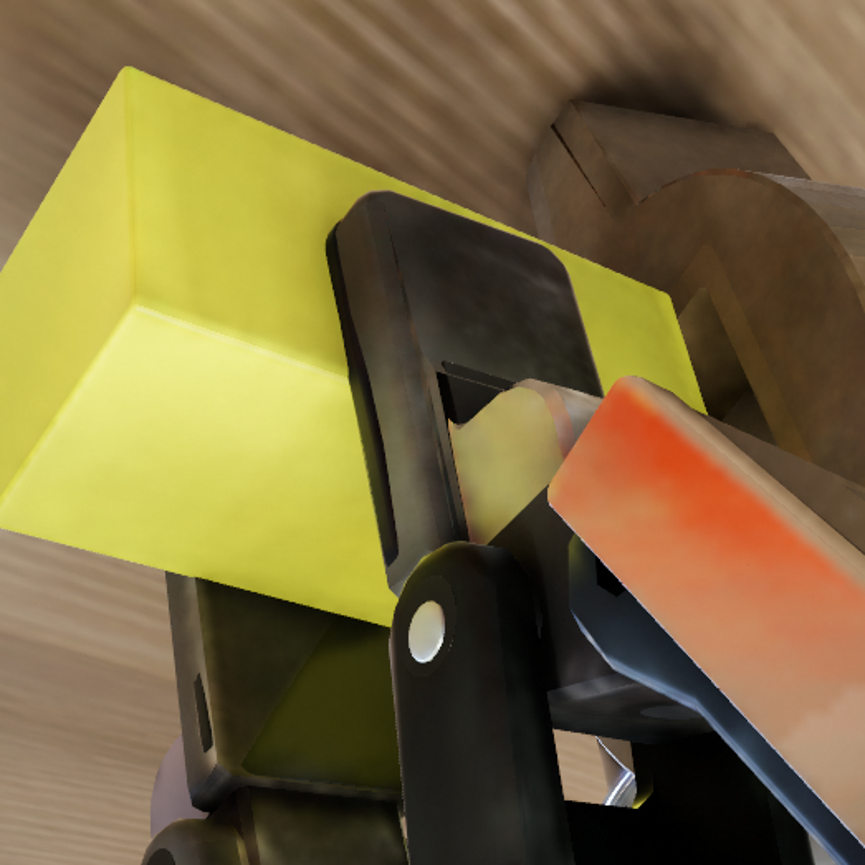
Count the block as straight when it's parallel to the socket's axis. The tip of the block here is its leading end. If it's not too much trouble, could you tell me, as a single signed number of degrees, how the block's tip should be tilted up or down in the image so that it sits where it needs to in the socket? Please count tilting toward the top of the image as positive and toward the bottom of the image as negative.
+13.2°
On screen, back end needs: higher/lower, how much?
Lower, 13.2°
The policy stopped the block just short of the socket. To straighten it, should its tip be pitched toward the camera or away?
Its tip should be pitched toward the camera.
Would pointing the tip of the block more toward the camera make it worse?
No
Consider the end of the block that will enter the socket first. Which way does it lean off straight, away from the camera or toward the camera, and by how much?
Away from the camera, 4.3°
